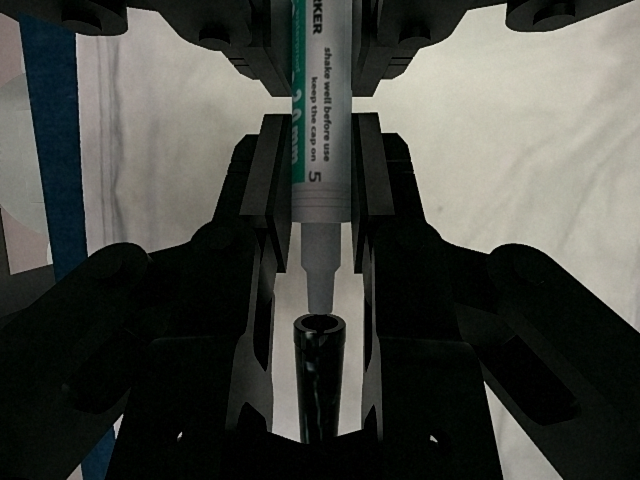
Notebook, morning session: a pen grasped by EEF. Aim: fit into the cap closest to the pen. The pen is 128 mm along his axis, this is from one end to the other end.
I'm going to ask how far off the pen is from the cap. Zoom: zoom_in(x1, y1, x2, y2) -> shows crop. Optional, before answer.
zoom_in(250, 230, 420, 400)
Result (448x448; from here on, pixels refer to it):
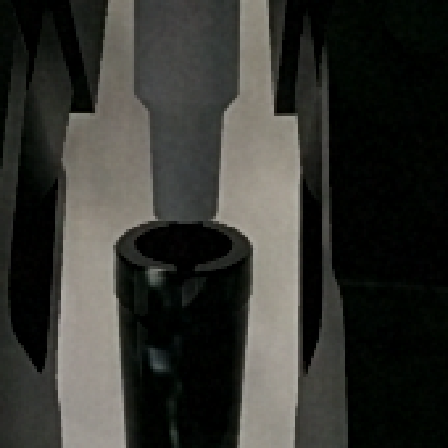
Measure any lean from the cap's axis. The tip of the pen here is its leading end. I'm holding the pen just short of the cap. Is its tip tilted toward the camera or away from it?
Toward the camera.
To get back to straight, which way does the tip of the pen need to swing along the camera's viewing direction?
Away from the camera
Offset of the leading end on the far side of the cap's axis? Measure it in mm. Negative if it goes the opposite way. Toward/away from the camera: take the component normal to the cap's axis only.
-9.7
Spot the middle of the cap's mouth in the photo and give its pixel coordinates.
(183, 243)
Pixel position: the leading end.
(185, 275)
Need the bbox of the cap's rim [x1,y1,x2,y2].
[134, 224, 232, 264]
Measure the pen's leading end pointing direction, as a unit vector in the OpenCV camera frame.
[-0.01, 1.00, 0.05]
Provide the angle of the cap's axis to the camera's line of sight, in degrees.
67°
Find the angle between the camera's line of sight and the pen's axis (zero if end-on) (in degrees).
71°
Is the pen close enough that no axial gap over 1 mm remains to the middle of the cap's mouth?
Yes
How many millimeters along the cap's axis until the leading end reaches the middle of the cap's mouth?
0.6 mm
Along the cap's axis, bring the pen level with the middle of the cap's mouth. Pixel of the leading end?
(184, 280)
